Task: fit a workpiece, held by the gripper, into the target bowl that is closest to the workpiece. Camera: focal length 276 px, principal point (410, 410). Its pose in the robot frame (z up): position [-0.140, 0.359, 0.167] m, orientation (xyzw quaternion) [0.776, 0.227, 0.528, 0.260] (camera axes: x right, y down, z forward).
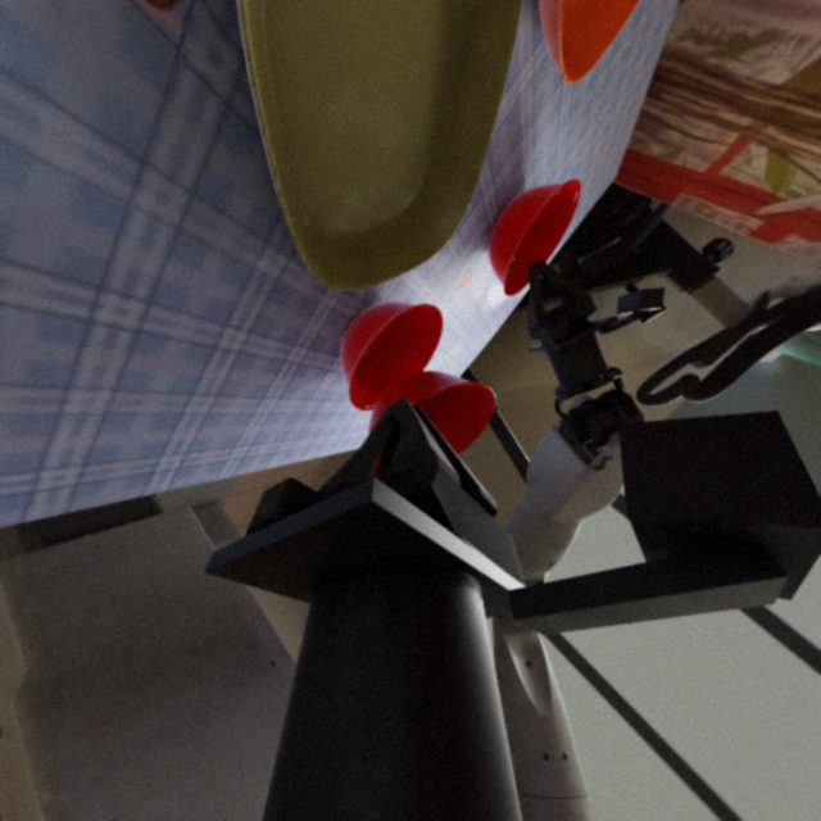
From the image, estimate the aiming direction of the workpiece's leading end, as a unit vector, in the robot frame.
[0.30, 0.15, -0.94]
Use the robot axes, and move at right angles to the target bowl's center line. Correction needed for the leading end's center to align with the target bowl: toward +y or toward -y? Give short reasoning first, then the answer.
Move toward the bottom of the picture ≈ -19.4 mm, along [-0.10, -0.99, 0.00]
Move away from the viewer ≈ 3.1 mm, along [0.99, -0.10, 0.00]
y: -19.4 × -0.99 + 3.1 × -0.1 = 18.9 mm
Final answer: +y
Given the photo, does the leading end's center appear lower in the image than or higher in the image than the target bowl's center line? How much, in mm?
lower, 19.4 mm
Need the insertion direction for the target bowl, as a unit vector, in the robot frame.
[0.00, 0.00, -1.00]
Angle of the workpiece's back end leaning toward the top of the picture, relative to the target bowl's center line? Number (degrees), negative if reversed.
-10
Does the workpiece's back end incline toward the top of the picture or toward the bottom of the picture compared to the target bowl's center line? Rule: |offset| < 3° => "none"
down
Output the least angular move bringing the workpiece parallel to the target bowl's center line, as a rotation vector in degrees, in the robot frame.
[-8, 18, 0]
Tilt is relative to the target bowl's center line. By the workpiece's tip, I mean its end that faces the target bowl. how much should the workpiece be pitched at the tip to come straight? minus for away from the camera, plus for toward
+17°
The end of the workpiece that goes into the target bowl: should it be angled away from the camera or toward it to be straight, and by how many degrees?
Toward the camera, 17°
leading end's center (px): (406, 397)
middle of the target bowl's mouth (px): (400, 362)
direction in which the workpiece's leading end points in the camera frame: [-0.47, -0.69, 0.55]
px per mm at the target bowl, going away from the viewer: 0.5
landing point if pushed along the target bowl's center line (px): (384, 378)
